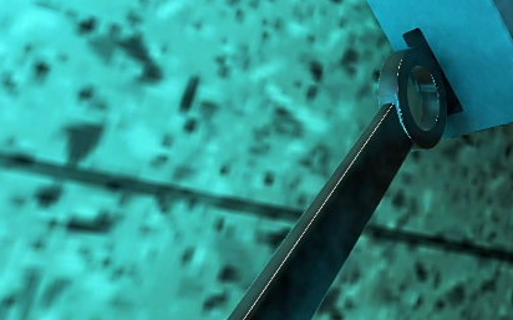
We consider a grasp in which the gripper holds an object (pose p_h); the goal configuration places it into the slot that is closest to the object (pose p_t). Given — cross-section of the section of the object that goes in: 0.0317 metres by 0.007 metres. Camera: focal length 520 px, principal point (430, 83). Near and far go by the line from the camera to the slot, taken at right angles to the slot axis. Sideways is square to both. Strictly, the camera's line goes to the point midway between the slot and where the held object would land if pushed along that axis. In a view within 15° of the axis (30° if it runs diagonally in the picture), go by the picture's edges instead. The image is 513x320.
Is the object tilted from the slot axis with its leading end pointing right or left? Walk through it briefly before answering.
Leading end at (431, 73)
50 mm back along its center line: (368, 170)
If it were straight, that would be at (349, 157)
The difference has a component of 22.4 px right
At about 3.85 px/mm, that's 22.4 / 3.85 = 5.8 mm
Its tail end leans asin(5.8 / 50) = 7° that way, so its leading end points left
Answer: Left

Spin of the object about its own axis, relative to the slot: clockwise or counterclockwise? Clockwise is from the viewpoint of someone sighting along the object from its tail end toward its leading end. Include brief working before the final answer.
Across its leading end, its midline runs from (424, 55) to (438, 90)
Matched to the slot, that would run from (421, 56) to (442, 89)
So it's rolled about 11° clockwise
Answer: Clockwise
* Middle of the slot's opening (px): (433, 73)
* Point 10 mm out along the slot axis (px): (420, 86)
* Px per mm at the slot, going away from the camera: 2.3
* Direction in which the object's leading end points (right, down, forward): [0.33, -0.52, 0.79]
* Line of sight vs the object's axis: 37°
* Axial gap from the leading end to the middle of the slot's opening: 1.0 mm
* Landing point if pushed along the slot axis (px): (433, 72)
